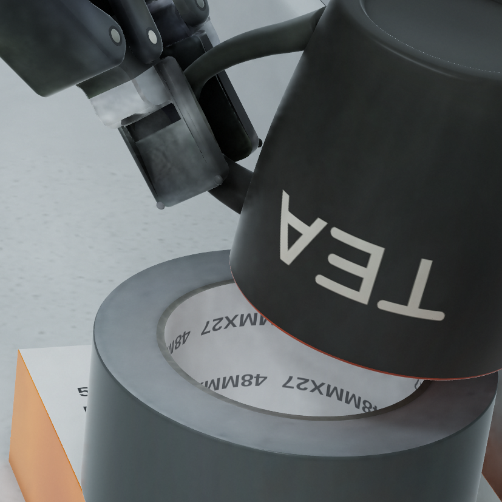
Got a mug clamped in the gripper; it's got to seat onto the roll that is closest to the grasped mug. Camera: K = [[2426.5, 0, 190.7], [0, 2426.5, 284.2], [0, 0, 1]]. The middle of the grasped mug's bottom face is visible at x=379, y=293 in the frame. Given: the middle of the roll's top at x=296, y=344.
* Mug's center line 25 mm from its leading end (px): x=403, y=218
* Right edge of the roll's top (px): x=501, y=376
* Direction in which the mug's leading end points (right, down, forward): [-0.22, 0.84, 0.49]
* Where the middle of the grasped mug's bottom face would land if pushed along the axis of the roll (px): x=370, y=351
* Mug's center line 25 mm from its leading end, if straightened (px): x=392, y=215
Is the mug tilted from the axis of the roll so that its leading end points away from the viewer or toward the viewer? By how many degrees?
1 degree away
